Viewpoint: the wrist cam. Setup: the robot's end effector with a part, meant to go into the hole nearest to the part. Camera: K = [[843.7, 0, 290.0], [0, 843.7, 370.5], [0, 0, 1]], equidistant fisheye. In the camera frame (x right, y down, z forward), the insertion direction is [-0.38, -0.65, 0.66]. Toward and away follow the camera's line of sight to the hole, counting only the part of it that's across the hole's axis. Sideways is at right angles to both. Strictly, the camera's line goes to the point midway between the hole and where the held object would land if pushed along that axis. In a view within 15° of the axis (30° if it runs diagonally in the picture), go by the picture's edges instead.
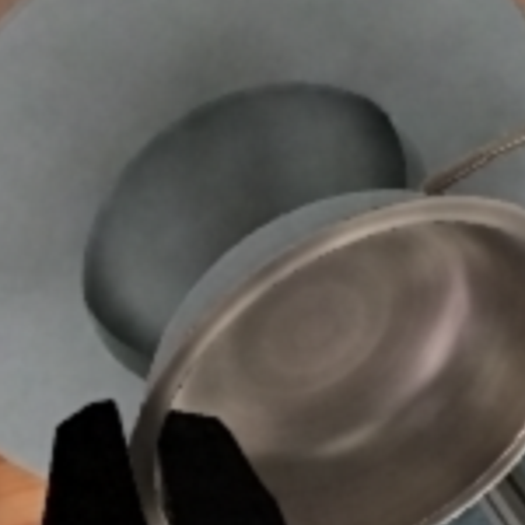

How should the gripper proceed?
Shift the part 11.4 mm toward the viewer. Then guide it straight in.
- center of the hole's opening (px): (266, 255)
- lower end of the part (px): (313, 328)
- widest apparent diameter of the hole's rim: 370 px
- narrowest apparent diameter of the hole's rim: 284 px
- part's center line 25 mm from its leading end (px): (368, 409)
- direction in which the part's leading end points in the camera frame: [-0.39, -0.64, 0.66]
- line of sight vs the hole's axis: 41°
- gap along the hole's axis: 13.9 mm
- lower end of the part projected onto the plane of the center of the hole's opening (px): (287, 289)
